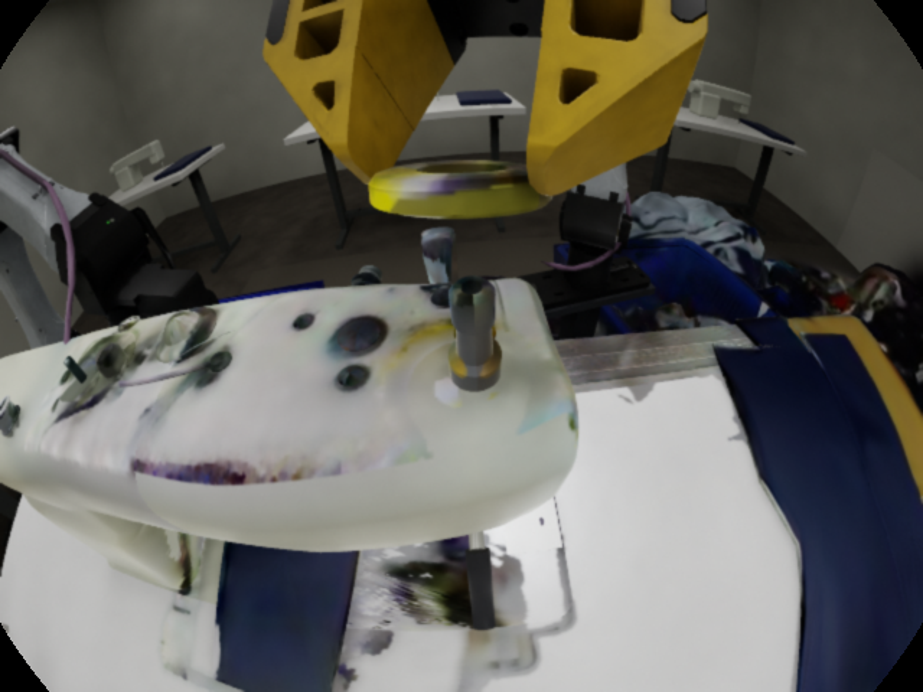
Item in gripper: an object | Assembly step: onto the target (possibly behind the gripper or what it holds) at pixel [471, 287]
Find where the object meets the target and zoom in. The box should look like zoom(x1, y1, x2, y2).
zoom(290, 40, 600, 350)
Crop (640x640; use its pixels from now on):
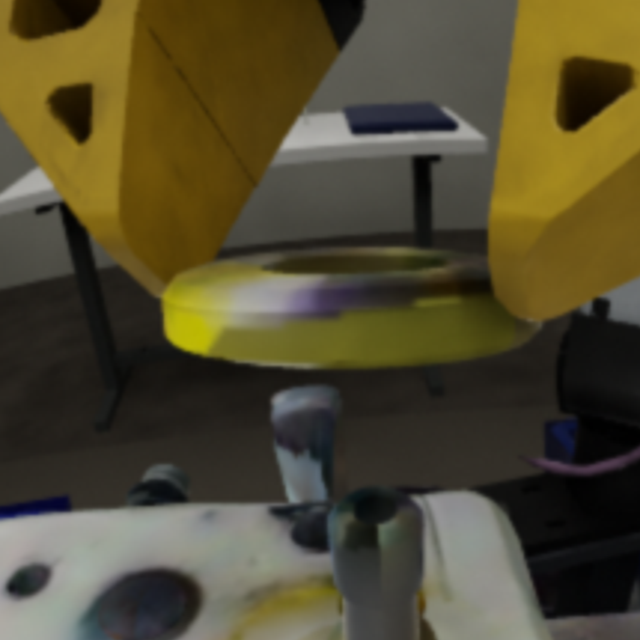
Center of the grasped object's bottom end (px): [358, 319]
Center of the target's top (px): [374, 509]
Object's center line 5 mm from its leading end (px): [358, 268]
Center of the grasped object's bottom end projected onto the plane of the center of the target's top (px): [371, 510]
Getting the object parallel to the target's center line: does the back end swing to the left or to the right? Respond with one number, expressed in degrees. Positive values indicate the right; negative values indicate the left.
-4
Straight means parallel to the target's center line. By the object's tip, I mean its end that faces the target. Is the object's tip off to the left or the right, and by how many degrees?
The left, 4°
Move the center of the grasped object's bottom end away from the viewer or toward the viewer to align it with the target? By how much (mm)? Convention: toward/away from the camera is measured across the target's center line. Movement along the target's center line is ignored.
Away, 0.1 mm
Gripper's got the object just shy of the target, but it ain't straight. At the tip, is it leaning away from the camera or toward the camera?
Toward
